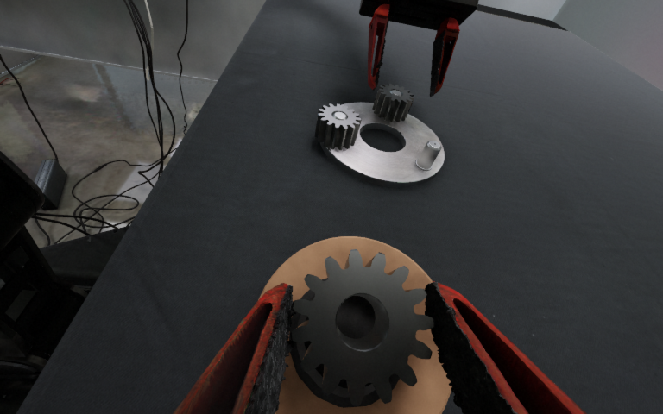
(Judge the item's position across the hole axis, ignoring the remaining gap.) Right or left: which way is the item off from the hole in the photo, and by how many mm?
Right, 4 mm
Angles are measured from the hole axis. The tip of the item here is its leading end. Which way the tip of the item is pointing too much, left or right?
It points too much to the left.
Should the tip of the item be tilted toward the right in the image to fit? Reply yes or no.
yes
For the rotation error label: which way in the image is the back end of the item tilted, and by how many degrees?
Right, 7°
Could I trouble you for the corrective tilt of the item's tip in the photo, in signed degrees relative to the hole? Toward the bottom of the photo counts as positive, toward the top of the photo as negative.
+4°
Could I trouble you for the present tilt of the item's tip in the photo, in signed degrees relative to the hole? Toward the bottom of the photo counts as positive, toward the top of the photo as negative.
-4°
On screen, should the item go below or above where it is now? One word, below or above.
below
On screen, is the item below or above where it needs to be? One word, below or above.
above
